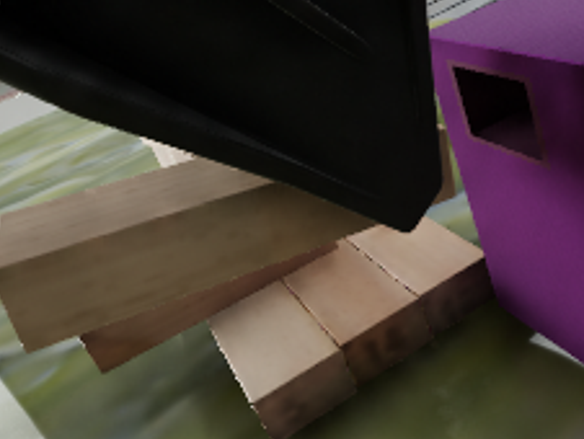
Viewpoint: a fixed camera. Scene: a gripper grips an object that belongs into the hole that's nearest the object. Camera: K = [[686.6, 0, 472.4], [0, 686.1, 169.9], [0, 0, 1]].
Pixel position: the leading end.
(424, 146)
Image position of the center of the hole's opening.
(495, 111)
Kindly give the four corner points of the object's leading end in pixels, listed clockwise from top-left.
(394, 100), (446, 126), (457, 197), (406, 162)
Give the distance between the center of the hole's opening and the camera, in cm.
14.9 cm
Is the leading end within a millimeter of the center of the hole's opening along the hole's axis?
no
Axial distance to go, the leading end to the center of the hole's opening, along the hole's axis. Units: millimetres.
18 mm
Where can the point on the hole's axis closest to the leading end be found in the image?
(425, 146)
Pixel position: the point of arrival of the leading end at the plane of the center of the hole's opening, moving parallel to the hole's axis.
(494, 111)
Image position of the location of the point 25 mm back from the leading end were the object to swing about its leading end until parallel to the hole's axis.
(315, 201)
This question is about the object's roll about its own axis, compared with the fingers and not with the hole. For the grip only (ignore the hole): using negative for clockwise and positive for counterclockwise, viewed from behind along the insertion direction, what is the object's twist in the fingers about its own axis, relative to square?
5°
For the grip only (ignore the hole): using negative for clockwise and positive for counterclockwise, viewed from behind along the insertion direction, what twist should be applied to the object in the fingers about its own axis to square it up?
-5°
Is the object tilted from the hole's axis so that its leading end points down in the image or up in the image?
down
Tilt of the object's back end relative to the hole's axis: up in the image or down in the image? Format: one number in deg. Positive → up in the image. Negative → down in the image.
8
